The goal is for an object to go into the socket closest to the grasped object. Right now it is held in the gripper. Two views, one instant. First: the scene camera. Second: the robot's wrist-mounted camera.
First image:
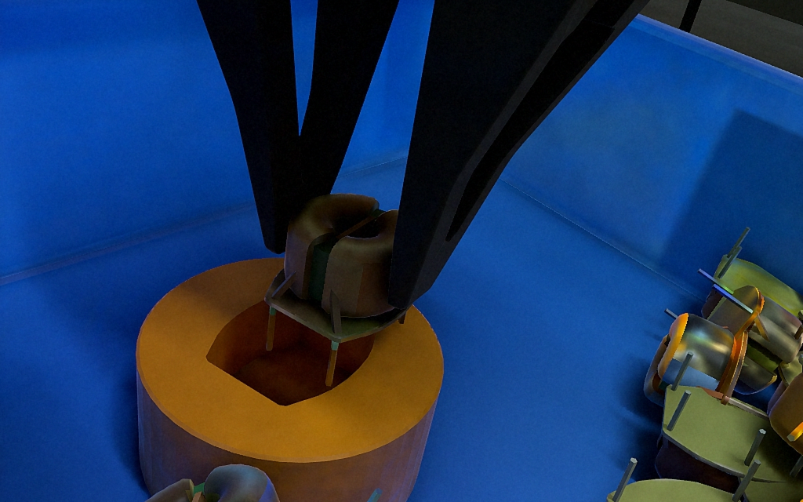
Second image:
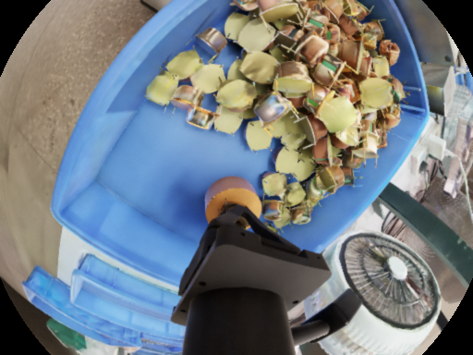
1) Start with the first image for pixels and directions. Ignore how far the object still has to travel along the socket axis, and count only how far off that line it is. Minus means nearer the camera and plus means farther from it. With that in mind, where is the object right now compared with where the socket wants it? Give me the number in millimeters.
+2 mm
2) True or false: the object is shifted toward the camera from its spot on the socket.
False
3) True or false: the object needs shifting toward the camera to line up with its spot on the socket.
True
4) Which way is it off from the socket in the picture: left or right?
Right
